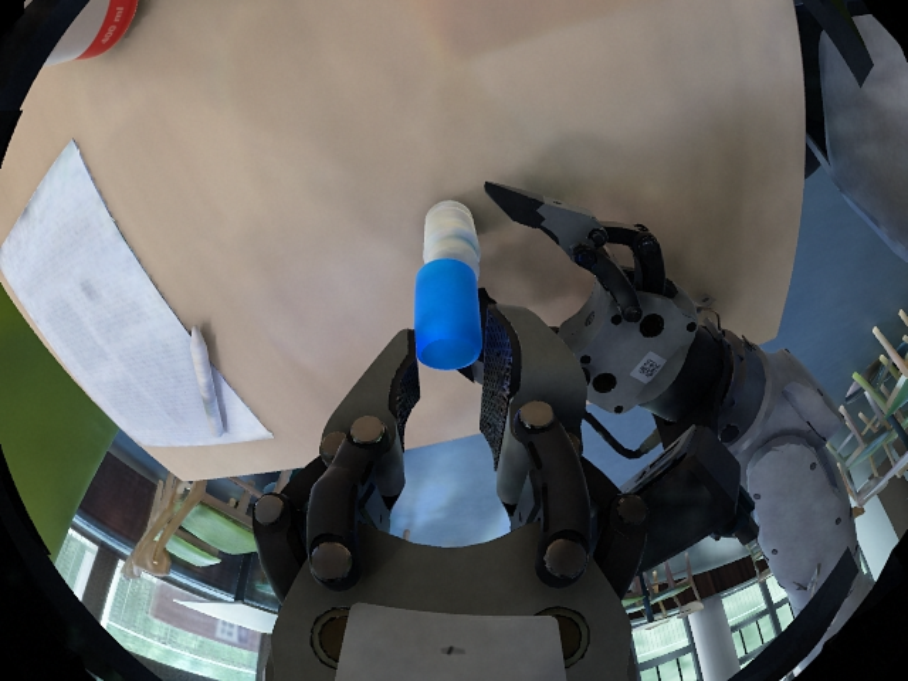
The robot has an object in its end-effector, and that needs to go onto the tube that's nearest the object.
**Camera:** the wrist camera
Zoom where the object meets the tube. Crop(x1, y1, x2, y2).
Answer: crop(380, 200, 550, 370)
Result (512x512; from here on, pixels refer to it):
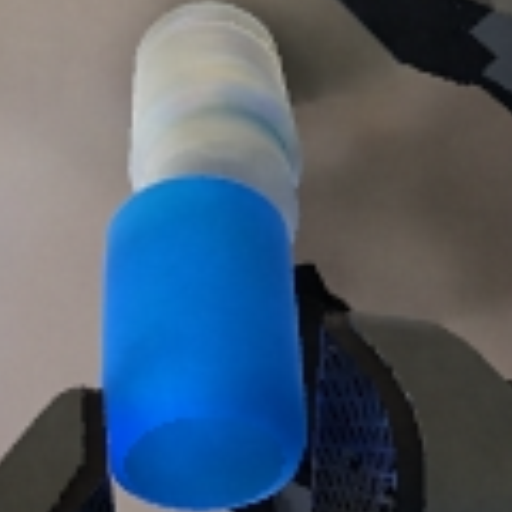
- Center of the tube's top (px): (221, 221)
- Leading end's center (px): (197, 244)
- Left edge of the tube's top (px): (141, 227)
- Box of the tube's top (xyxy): [142, 150, 299, 288]
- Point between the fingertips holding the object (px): (211, 403)
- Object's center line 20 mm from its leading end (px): (200, 357)
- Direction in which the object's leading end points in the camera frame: [-0.04, -0.80, 0.60]
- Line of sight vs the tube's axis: 28.8°
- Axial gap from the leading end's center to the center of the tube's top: 0.5 cm
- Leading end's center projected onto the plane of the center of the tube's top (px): (196, 225)
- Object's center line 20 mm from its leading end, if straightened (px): (201, 327)
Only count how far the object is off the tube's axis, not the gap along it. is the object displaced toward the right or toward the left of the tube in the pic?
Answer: toward the left
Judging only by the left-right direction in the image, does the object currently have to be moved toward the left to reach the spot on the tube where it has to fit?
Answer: No
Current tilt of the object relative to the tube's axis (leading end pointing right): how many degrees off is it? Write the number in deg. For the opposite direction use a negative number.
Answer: 1.1
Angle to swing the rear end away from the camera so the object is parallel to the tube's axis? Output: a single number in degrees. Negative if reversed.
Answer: -14.0
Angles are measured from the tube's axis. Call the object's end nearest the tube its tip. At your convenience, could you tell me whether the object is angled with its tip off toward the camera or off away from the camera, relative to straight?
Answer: Toward
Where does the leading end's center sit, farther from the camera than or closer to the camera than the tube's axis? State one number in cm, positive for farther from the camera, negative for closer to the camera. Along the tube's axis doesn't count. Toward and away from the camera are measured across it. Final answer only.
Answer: 0.0
